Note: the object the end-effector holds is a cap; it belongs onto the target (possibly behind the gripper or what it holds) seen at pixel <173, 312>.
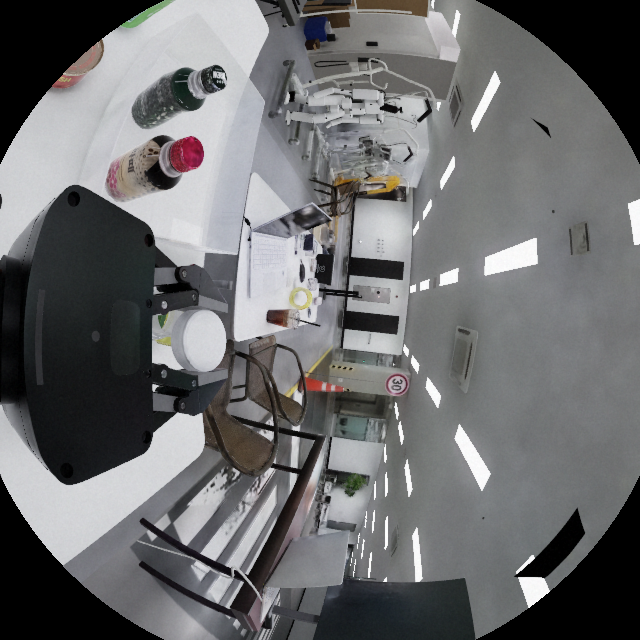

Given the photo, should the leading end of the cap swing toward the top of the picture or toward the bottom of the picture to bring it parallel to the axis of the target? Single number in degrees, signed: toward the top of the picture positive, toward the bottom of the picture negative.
7
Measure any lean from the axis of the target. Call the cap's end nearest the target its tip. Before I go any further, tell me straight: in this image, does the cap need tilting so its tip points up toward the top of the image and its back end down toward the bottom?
Yes
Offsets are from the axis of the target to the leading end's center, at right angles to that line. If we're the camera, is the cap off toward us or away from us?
toward us
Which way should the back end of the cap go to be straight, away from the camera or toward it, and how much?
Away from the camera, 9 degrees.
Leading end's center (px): (194, 340)
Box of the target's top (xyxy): [156, 287, 189, 337]
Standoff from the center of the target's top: 25.6 mm
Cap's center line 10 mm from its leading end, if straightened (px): (206, 342)
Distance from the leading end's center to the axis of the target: 16.3 mm
